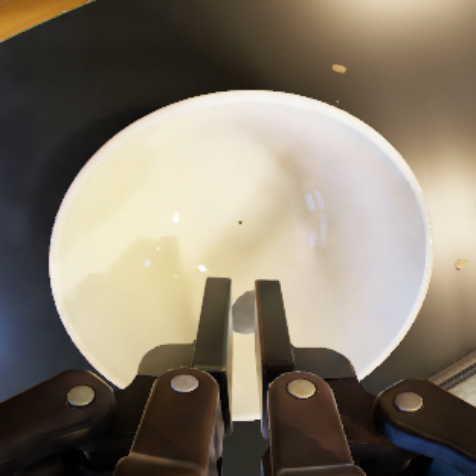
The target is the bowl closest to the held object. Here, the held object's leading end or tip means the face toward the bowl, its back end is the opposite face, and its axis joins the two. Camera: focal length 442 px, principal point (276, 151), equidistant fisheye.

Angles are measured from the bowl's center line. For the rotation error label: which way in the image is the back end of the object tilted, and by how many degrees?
Left, 4°
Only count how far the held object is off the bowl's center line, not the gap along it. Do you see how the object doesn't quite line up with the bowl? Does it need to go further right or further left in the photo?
It needs to go further right.
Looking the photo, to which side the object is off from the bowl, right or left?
Left
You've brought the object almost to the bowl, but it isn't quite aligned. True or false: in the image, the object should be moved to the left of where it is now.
False
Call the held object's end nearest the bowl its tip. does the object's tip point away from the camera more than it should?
no
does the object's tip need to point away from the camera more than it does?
yes
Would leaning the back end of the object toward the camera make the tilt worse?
No
